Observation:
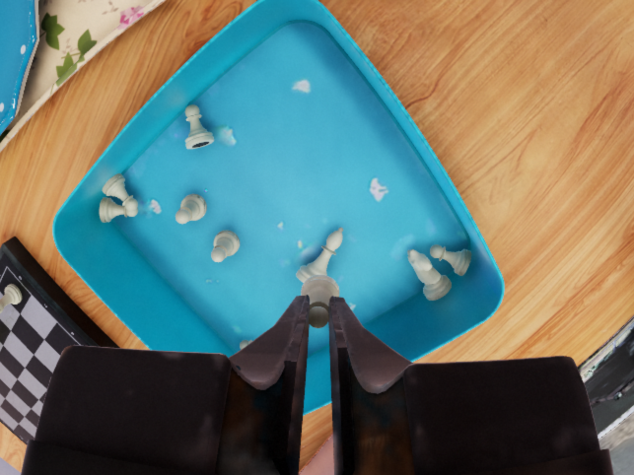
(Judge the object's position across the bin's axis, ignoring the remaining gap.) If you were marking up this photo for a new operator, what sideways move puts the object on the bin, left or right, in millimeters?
Left, 28.2 mm
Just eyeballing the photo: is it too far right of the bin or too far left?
It's too far right.
